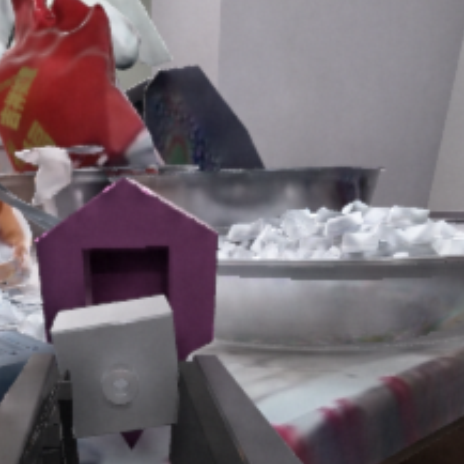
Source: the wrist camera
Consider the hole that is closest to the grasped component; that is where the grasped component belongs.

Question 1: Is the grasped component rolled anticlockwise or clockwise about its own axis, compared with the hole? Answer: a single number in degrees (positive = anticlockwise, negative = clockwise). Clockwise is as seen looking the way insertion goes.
6

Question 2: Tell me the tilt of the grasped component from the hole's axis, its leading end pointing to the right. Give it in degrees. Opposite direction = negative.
-7

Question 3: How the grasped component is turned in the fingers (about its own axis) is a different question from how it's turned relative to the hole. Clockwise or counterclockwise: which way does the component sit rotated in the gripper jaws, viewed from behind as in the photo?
Counterclockwise

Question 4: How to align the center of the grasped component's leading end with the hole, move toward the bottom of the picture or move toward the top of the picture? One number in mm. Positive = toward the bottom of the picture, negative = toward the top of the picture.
-4.2
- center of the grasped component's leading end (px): (119, 353)
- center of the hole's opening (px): (126, 292)
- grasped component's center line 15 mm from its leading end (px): (120, 384)
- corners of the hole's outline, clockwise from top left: (81, 249), (168, 246), (168, 333), (87, 334)

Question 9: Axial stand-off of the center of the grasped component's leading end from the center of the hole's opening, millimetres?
Unclear from nearly end-on: roughly 30 to 43 mm. A look from the side would settle it.
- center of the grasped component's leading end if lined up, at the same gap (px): (105, 329)
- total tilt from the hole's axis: 7 degrees
